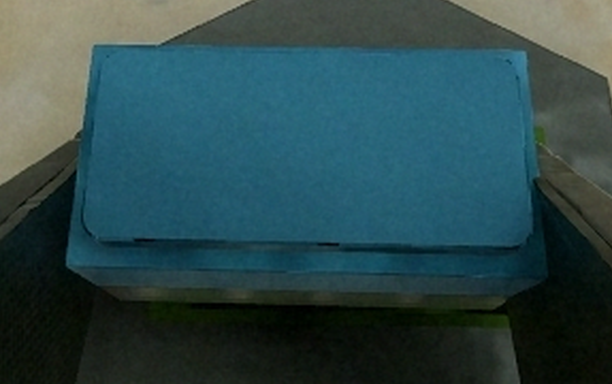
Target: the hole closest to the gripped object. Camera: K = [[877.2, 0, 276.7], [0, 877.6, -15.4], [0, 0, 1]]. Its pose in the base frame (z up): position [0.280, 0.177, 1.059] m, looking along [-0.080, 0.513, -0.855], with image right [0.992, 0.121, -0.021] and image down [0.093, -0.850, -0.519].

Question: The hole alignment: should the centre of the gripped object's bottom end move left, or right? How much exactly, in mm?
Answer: right, 9.1 mm

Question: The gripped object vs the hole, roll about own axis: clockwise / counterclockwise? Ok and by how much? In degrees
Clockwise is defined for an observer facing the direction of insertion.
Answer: 0°

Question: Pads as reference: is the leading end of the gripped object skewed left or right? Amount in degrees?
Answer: left, 1°

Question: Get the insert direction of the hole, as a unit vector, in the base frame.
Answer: [0.00, 0.00, -1.00]

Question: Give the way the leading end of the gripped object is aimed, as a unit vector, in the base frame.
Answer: [0.00, 0.09, -1.00]

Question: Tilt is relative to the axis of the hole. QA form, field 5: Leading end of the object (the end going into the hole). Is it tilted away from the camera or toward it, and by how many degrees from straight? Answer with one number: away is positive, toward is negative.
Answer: 5°

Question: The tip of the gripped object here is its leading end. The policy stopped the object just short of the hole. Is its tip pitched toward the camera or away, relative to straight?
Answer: Its tip is pitched away from the camera.

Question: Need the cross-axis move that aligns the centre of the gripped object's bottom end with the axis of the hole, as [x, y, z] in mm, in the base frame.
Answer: [9.1, 1.1, 0.0]

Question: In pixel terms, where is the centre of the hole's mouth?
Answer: (356, 218)

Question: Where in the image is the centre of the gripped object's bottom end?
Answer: (306, 210)

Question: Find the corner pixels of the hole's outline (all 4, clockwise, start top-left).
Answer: (187, 132), (522, 137), (545, 315), (173, 308)

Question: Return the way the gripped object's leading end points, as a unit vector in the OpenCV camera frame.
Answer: [0.03, 0.44, 0.90]

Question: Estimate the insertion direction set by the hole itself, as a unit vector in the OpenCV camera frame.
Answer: [0.02, 0.52, 0.85]

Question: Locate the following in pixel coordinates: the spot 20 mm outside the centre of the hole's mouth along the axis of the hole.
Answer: (363, 183)

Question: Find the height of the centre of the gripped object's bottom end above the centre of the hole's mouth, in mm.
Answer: 4.9 mm

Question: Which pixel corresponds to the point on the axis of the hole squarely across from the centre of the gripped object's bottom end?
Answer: (357, 210)

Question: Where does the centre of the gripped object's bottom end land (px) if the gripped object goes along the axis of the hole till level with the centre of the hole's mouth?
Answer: (306, 218)
